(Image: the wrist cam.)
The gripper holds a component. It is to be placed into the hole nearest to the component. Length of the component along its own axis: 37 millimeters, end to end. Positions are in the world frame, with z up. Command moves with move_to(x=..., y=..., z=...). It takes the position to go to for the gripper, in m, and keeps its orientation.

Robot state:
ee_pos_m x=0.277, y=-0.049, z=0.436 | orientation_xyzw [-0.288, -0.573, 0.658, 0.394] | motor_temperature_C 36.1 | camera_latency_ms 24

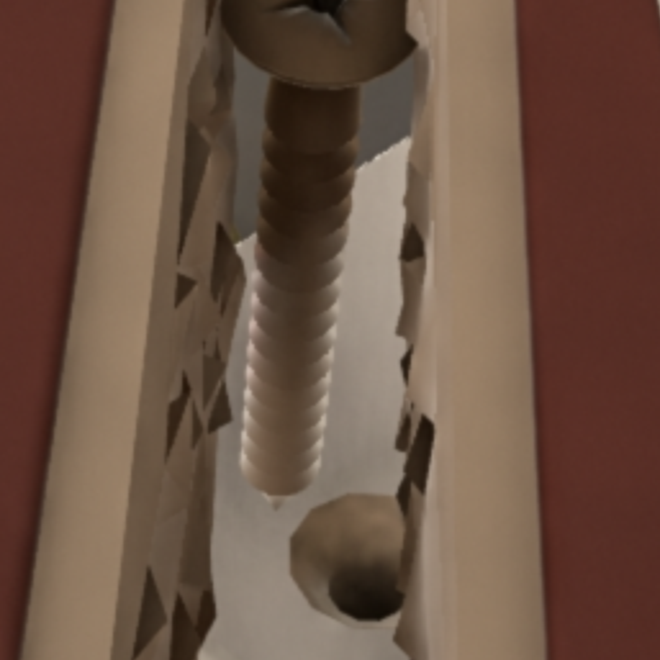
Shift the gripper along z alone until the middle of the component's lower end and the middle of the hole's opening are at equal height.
move_to(x=0.277, y=-0.049, z=0.435)

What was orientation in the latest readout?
[-0.288, -0.573, 0.658, 0.394]
